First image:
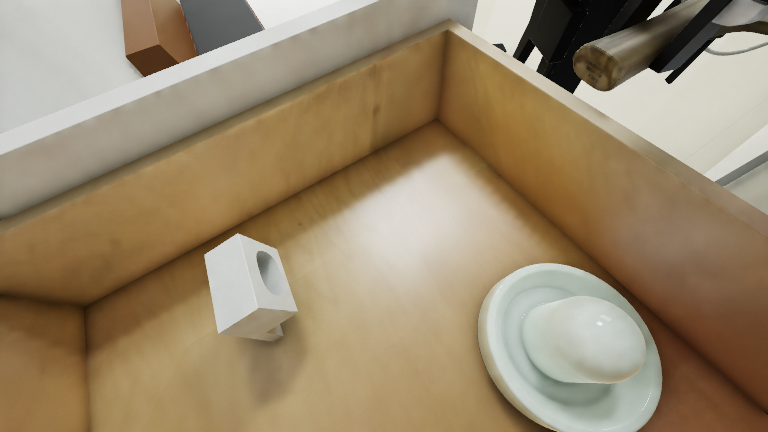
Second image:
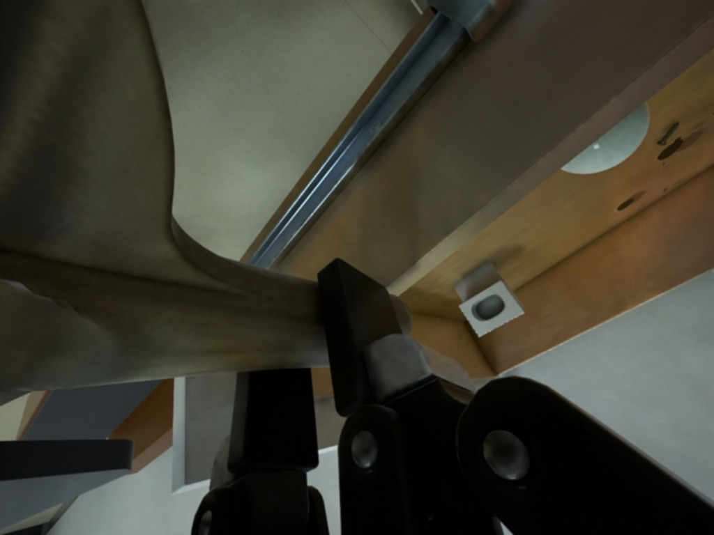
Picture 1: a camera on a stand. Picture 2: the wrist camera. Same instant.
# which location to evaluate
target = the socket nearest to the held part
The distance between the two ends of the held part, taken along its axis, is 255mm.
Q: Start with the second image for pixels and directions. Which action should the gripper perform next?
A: Tilt the held part's back end 8° down in the image, pivoting on its leading end. Shift the held part 3.0 mm left and 0.5 mm up in the image. Then guide it straight in.
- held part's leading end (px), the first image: (592, 69)
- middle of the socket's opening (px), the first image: (270, 272)
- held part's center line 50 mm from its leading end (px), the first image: (666, 34)
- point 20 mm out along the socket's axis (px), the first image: (296, 256)
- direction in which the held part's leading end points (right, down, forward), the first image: [-0.90, 0.43, -0.02]
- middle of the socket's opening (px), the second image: (487, 307)
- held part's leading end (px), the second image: (375, 330)
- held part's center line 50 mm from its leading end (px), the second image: (274, 323)
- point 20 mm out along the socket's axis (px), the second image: (483, 308)
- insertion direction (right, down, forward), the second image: [0.56, 0.08, 0.83]
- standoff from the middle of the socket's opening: 234.1 mm
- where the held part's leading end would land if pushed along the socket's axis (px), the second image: (490, 308)
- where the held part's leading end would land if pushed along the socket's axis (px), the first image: (269, 275)
